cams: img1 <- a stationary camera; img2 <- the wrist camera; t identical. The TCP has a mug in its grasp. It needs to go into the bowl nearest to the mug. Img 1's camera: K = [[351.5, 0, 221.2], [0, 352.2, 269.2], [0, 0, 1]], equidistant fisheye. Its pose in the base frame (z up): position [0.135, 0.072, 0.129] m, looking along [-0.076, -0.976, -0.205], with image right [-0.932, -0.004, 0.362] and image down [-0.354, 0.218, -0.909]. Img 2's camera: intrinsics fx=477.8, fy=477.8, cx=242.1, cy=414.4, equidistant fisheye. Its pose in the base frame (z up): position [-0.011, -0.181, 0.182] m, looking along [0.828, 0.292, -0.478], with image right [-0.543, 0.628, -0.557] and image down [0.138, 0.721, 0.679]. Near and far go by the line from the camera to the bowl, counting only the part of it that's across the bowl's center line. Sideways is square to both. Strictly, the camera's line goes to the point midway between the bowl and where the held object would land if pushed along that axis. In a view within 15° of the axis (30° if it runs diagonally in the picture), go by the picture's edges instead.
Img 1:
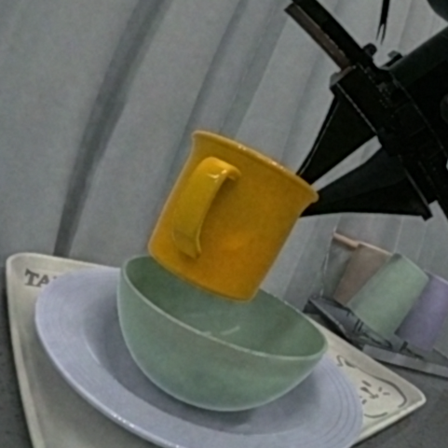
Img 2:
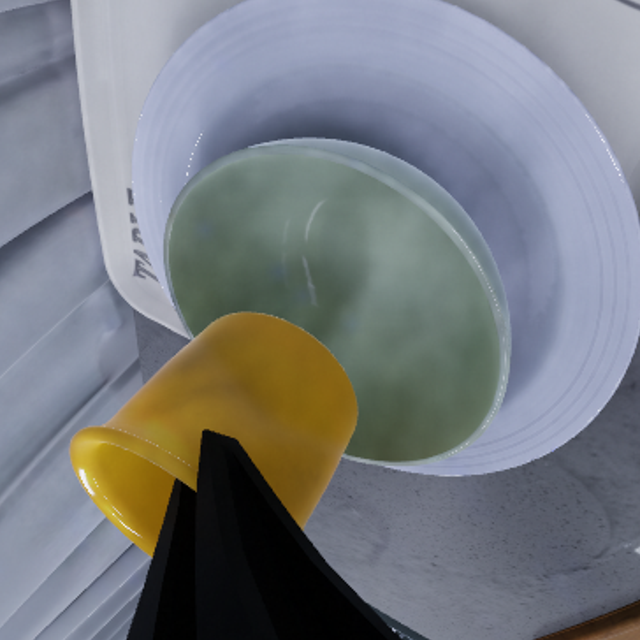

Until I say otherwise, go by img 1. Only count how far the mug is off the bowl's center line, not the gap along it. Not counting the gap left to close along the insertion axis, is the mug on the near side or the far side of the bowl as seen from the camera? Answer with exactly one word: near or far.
near
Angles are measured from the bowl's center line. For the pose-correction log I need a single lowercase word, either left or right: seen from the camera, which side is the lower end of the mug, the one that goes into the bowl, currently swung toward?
left
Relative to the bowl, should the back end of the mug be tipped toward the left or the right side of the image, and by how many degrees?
Toward the left side, 6 degrees
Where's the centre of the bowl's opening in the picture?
[228, 298]
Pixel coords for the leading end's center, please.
[199, 272]
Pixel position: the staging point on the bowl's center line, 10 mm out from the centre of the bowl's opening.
[233, 284]
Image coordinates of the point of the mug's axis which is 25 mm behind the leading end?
[219, 234]
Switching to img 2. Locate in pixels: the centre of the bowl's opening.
[314, 334]
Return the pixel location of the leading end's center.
[275, 386]
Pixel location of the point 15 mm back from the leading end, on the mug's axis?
[256, 412]
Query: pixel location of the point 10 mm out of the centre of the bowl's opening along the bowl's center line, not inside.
[300, 351]
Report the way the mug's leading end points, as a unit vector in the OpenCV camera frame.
[0.51, -0.65, 0.57]
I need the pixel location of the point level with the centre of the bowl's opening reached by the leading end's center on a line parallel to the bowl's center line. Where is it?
[291, 367]
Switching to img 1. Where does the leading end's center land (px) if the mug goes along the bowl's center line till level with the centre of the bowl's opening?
[193, 290]
